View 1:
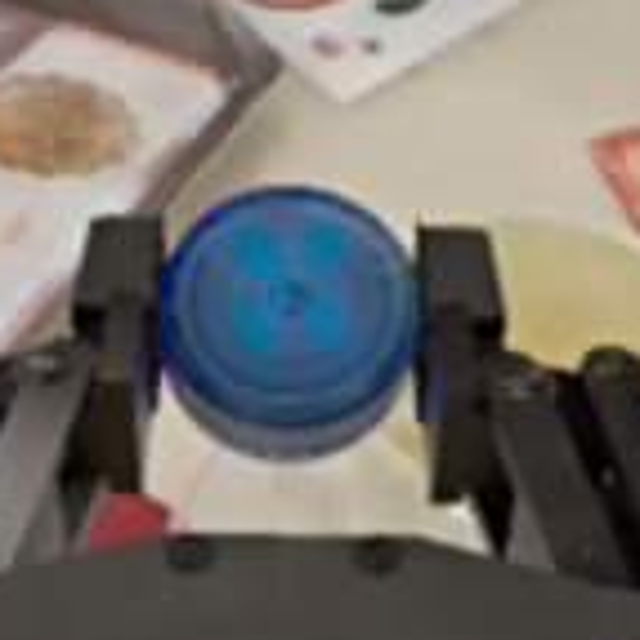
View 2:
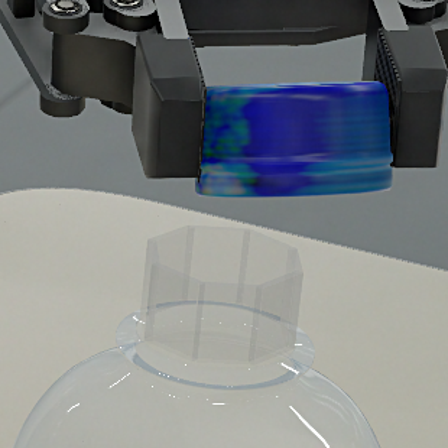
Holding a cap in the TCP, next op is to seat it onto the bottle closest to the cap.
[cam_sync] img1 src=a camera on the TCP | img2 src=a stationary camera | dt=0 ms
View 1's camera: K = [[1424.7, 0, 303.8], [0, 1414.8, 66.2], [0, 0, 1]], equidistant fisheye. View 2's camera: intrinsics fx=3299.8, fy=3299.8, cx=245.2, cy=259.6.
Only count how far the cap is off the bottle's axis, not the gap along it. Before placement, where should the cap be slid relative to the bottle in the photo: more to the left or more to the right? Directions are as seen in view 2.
It should be slid more to the left.

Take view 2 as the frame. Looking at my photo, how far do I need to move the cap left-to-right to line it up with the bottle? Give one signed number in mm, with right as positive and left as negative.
-9.9 mm

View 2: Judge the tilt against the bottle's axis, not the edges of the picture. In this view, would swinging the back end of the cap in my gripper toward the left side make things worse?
Yes

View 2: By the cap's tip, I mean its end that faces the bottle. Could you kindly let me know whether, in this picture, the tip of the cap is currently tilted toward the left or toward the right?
The tip is tilted toward the right.

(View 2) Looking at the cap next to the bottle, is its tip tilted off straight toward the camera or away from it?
Its tip is tilted off toward the camera.

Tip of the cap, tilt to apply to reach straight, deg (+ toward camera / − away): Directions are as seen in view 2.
-19°
